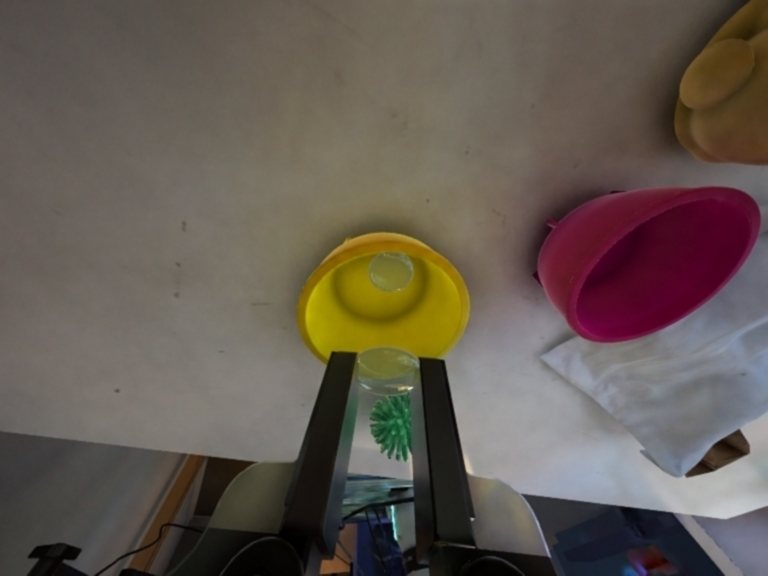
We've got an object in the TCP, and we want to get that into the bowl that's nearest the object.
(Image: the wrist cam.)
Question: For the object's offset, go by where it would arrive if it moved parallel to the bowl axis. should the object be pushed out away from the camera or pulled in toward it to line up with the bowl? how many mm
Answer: pulled in toward the camera, 2 mm
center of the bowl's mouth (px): (385, 324)
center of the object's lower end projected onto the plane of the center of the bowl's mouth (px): (383, 328)
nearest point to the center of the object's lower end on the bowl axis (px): (389, 357)
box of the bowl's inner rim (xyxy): [306, 252, 461, 375]
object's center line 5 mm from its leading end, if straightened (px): (389, 376)
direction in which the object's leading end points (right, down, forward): [0.06, -0.66, 0.75]
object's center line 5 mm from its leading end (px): (386, 378)
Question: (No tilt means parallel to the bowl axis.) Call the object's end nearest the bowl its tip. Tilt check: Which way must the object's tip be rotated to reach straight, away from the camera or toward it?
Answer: The tip must be rotated 9.6° away from the camera.
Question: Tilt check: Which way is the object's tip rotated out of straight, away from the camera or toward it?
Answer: The tip is rotated 9.6° toward the camera.
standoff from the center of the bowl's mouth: 15 mm
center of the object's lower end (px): (387, 362)
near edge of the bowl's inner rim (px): (376, 252)
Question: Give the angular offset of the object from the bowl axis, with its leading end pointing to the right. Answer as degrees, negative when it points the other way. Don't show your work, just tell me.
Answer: 9.0
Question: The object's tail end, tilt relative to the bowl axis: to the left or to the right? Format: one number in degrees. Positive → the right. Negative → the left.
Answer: -9.0
